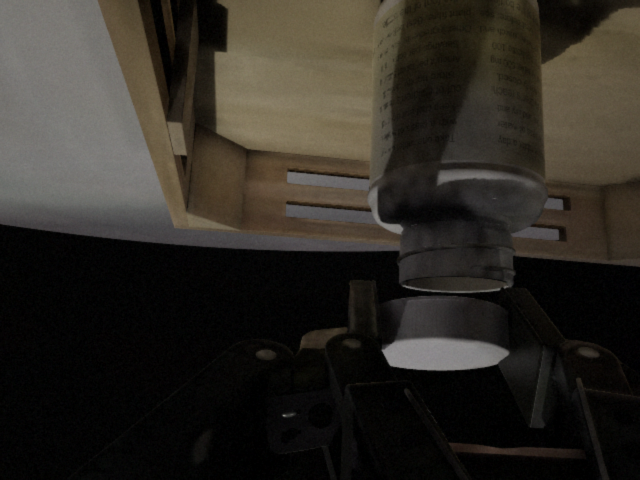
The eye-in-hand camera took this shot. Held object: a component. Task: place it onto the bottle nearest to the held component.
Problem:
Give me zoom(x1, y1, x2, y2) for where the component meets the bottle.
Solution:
zoom(270, 160, 550, 440)
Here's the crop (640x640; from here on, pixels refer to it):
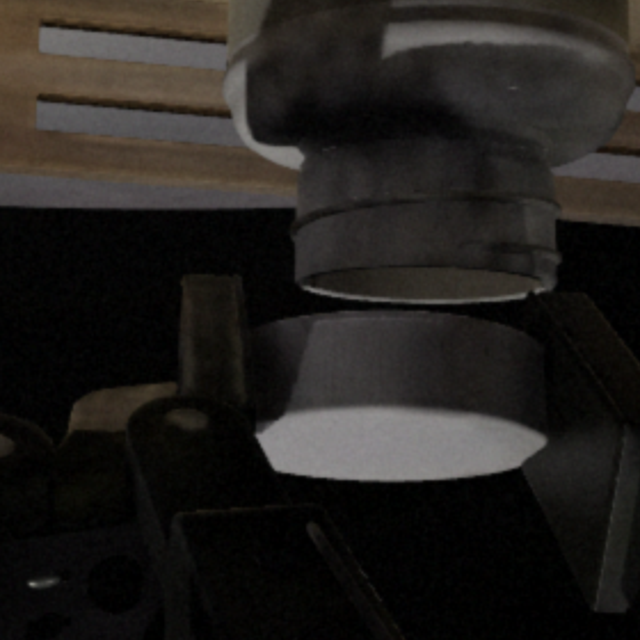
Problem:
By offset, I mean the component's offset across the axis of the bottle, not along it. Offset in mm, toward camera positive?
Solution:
15.3 mm
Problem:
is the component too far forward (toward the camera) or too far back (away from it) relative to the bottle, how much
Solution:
too far forward, 15.3 mm
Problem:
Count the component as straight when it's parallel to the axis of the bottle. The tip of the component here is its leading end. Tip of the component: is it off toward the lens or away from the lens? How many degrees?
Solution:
Away from the lens, 10°
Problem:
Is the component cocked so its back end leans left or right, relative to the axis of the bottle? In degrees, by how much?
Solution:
right, 2°
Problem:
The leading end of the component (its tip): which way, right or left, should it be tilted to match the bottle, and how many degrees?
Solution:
Right, 2°
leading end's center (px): (378, 359)
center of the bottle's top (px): (423, 286)
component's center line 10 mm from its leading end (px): (381, 438)
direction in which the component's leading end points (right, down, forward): [0.05, -0.92, 0.39]
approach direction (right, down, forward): [0.05, -0.98, 0.22]
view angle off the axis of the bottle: 81°
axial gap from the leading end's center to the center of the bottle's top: 11.6 mm
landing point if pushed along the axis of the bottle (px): (379, 267)
